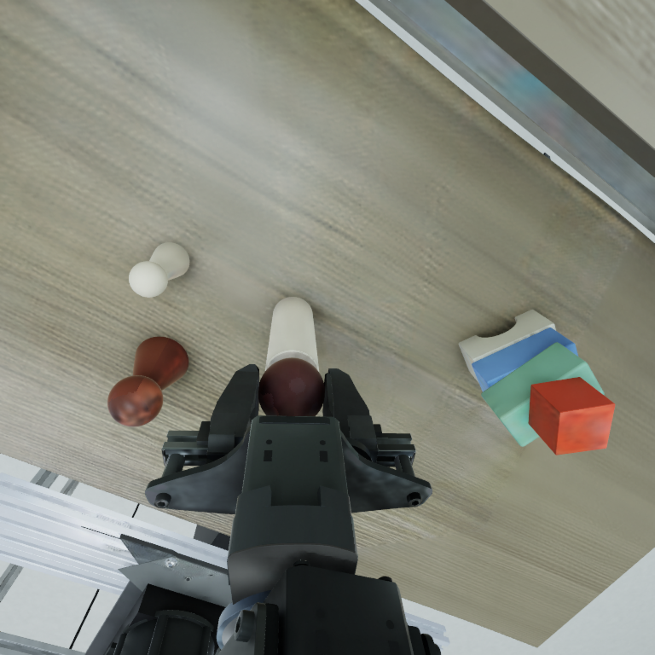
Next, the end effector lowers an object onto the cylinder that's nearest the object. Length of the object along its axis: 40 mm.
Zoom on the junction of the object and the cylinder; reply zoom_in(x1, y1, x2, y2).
zoom_in(200, 320, 320, 440)
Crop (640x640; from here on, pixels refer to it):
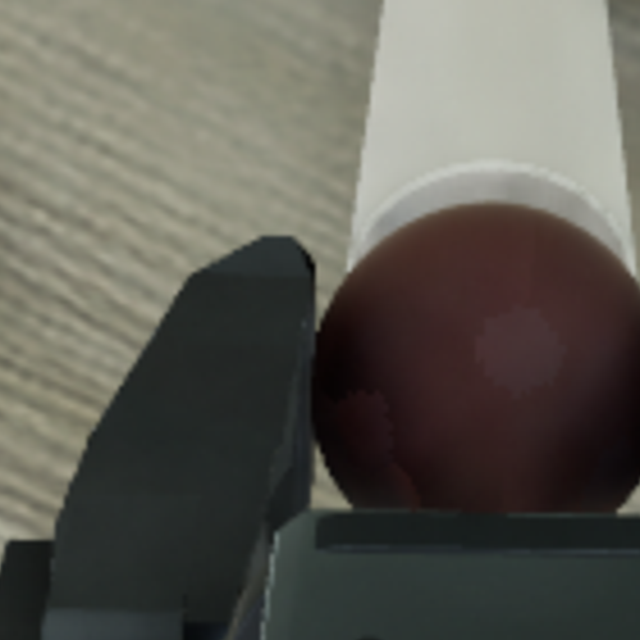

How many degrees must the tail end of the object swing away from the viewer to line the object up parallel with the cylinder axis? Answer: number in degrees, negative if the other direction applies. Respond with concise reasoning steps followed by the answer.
If it were straight, the object would be seen about 30° from end-on
It's seen about 29° from end-on
Its tail end leans 30 - 29 = 1° toward the viewer, so its leading end points away from the viewer
So: 1

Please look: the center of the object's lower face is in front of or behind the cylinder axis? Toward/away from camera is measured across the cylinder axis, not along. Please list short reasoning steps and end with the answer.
Leading end at (490, 333), cylinder at (491, 298)
Gap along the axis ≈ 12.5 mm
Pushed straight on, it lands at (491, 270)
Its miss has a component of 28.7 px toward the viewer
Scale that way ≈ 8.76 px/mm
Offset = 28.7 / 8.76 = 3.3 mm
So: In front

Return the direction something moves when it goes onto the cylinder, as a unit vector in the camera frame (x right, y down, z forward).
[-0.07, -0.38, 0.92]

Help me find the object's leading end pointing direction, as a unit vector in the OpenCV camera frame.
[-0.07, -0.37, 0.93]

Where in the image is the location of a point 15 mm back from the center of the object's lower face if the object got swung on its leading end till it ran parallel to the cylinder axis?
(489, 418)

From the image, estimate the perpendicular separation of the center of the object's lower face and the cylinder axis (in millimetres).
3.3
